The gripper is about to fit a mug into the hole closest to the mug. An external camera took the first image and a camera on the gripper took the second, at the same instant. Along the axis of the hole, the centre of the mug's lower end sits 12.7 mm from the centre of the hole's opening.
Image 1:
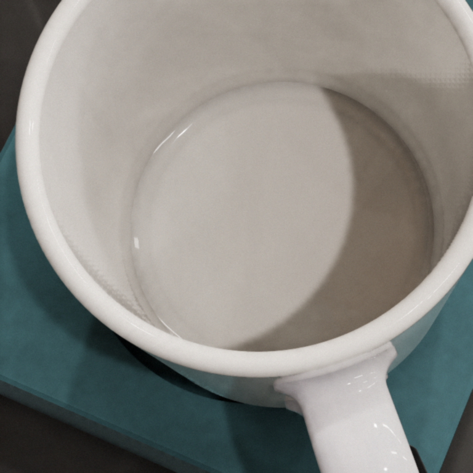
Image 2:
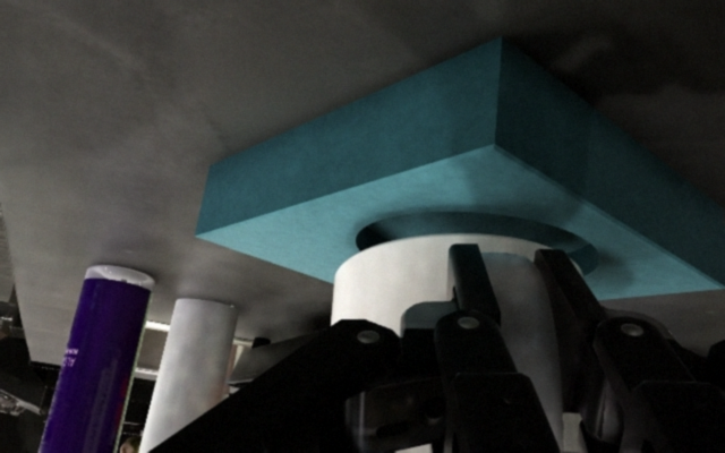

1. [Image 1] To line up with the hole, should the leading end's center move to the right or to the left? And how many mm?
Left, 7.6 mm
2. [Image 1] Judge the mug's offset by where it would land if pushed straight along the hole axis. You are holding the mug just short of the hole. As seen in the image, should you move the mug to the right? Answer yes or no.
No
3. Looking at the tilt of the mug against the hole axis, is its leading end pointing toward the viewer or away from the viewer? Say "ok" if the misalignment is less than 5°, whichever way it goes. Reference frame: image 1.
Away
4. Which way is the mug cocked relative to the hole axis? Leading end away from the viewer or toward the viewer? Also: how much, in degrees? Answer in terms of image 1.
Away, 7°
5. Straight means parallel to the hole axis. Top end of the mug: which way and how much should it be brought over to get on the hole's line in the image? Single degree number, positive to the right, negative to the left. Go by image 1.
3°
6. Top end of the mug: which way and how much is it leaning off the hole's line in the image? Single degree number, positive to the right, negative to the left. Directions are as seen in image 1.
-3°
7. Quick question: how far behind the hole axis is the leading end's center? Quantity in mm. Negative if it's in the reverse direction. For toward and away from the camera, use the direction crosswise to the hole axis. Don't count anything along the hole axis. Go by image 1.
-3.9
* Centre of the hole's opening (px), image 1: [252, 237]
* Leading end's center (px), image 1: [283, 236]
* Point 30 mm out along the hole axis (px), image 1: [250, 199]
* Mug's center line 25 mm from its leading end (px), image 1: [278, 216]
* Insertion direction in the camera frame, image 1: [0.03, 0.31, 0.95]
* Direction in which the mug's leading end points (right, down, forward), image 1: [0.08, 0.18, 0.98]
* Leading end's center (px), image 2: [456, 283]
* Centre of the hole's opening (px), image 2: [474, 255]
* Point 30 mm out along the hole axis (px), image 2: [467, 337]
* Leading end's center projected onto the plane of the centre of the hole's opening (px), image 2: [459, 248]
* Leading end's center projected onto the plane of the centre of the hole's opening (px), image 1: [283, 251]
